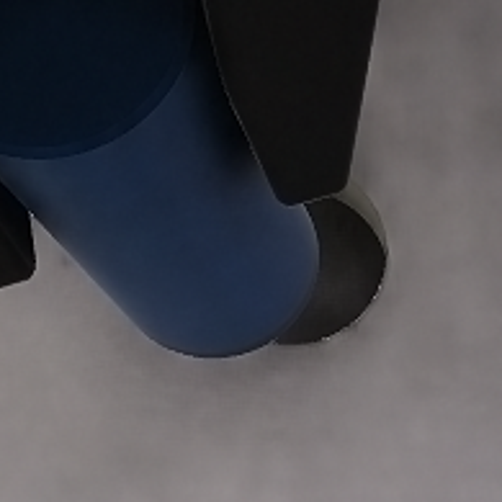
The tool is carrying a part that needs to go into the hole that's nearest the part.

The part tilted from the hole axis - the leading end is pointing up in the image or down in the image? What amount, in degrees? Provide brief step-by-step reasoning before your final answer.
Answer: Leading end at x=213, y=258
30 mm back along its center line: x=124, y=132
If it were straight, that would be at x=163, y=172
The difference has a component of 44.5 px up in the image
At about 15.2 px/mm, that's 44.5 / 15.2 = 2.9 mm
Its rear end leans asin(2.9 / 30) = 6° that way, so its leading end points down in the image
=> down, 6°
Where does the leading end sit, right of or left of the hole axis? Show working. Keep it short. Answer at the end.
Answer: Leading end at x=213, y=258, hole at x=284, y=248
Gap along the axis ≈ 20.8 mm
Pushed straight in, it lands at x=237, y=301
Its miss has a component of 51.6 px left
Scale that way ≈ 11.78 px/mm
Offset = 51.6 / 11.78 = 4.4 mm
=> left
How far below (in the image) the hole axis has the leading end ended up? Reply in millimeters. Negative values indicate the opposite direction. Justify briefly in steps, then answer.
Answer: Leading end at x=213, y=258, hole at x=284, y=248
Gap along the axis ≈ 20.8 mm
Pushed straight in, it lands at x=237, y=301
Its miss has a component of 49.7 px down in the image
Scale that way ≈ 11.25 px/mm
Offset = 49.7 / 11.25 = 4.4 mm
=> 4.4
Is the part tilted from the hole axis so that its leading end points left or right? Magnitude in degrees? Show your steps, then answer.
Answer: Leading end at x=213, y=258
30 mm back along its center line: x=124, y=132
If it were straight, that would be at x=163, y=172
The difference has a component of 35.4 px left
At about 15.98 px/mm, that's 35.4 / 15.98 = 2.2 mm
Its rear end leans asin(2.2 / 30) = 4° that way, so its leading end points right
=> right, 4°
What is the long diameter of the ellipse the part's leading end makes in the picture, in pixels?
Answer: 209 px
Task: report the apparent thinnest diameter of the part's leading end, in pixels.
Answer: 197 px
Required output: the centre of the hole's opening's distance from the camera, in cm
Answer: 16.8 cm
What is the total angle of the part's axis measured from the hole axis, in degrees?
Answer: 7°
